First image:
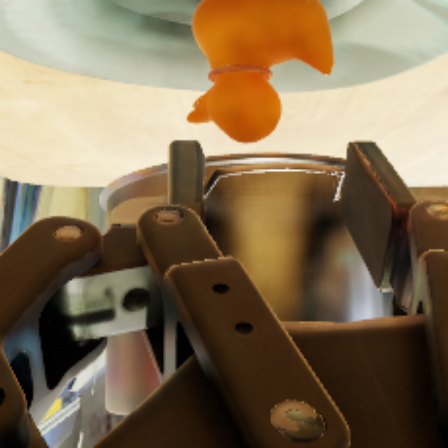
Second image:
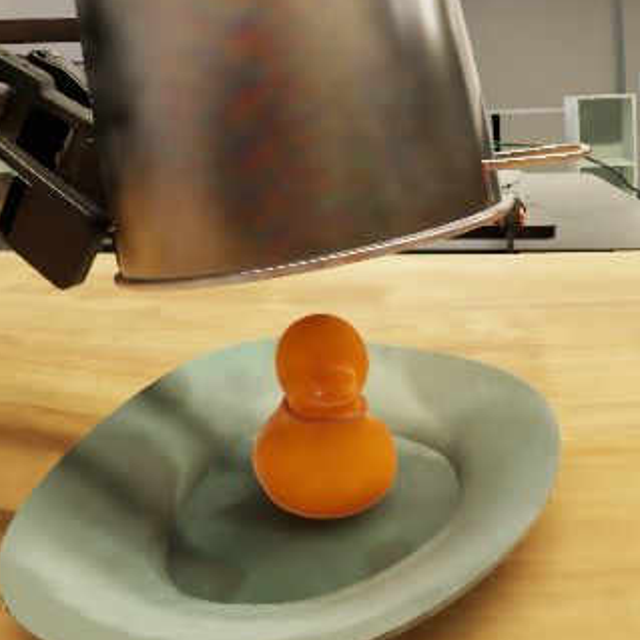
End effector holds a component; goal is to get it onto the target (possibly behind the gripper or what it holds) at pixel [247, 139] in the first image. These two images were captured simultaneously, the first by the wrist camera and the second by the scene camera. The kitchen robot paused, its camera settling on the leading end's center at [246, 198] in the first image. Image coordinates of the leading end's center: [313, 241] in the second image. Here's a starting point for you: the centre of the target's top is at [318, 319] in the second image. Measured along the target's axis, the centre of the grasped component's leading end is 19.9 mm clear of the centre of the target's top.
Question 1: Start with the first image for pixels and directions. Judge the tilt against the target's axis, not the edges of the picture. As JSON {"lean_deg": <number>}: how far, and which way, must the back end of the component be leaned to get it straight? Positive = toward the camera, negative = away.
{"lean_deg": -10}
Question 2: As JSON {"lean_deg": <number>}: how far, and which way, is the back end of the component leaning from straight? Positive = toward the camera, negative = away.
{"lean_deg": 10}
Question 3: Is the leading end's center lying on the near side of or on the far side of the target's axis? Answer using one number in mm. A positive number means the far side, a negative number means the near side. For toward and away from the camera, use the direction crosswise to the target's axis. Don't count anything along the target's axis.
-0.5
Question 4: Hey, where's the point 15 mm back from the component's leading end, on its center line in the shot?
[248, 243]
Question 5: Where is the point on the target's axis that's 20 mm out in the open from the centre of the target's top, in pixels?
[247, 199]
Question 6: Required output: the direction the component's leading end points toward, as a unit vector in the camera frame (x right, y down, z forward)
[-0.01, -0.92, 0.38]
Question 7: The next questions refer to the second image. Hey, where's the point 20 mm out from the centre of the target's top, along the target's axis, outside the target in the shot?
[315, 240]
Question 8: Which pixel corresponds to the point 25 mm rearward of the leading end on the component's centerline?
[292, 139]
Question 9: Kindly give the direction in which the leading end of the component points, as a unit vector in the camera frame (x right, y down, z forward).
[0.20, 0.98, 0.04]
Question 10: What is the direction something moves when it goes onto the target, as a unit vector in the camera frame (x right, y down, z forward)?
[0.05, 0.99, 0.11]
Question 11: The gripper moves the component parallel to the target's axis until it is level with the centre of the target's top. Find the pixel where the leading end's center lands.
[316, 320]
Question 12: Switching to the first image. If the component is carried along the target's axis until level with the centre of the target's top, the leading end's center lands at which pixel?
[246, 138]
